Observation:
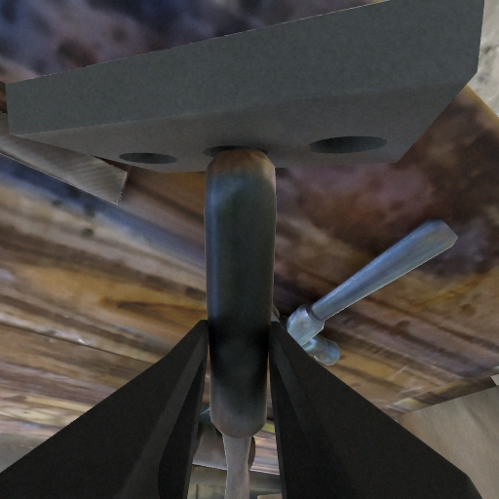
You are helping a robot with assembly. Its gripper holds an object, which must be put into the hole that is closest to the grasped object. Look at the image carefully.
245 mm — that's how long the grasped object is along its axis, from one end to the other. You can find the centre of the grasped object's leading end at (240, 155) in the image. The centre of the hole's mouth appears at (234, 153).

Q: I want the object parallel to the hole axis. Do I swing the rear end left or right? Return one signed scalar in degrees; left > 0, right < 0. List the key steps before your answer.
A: Leading end at (240, 155)
50 mm back along its center line: (239, 283)
If it were straight, that would be at (239, 282)
The difference has a component of 0.4 px right
At about 2.48 px/mm, that's 0.4 / 2.48 = 0.2 mm
Its rear end leans asin(0.2 / 50) = 0° that way
=> 0

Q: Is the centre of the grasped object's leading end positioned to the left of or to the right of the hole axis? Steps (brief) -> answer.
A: Leading end at (240, 155), hole at (234, 153)
Gap along the axis ≈ 2.9 mm
Pushed straight in, it lands at (240, 147)
Its miss has a component of 5.7 px right
Scale that way ≈ 2.49 px/mm
Offset = 5.7 / 2.49 = 2.3 mm
=> right

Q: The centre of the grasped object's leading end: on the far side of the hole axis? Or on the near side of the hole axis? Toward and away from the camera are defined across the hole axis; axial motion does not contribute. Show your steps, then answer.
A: Leading end at (240, 155), hole at (234, 153)
Gap along the axis ≈ 2.9 mm
Pushed straight in, it lands at (240, 147)
Its miss has a component of 5.9 px to the near side
Scale that way ≈ 0.6 px/mm
Offset = 5.9 / 0.6 = 9.8 mm
=> near side

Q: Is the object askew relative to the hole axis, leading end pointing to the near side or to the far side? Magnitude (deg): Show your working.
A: Leading end at (240, 155)
50 mm back along its center line: (239, 283)
If it were straight, that would be at (239, 282)
The difference has a component of 1.1 px to the near side
At about 0.58 px/mm, that's 1.1 / 0.58 = 1.9 mm
Its rear end leans asin(1.9 / 50) = 2° that way, so its leading end points to the far side
=> far side, 2°
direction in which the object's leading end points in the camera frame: [0.01, -1.00, -0.08]
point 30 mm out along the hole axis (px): (234, 224)
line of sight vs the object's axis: 76°
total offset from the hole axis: 10.1 mm
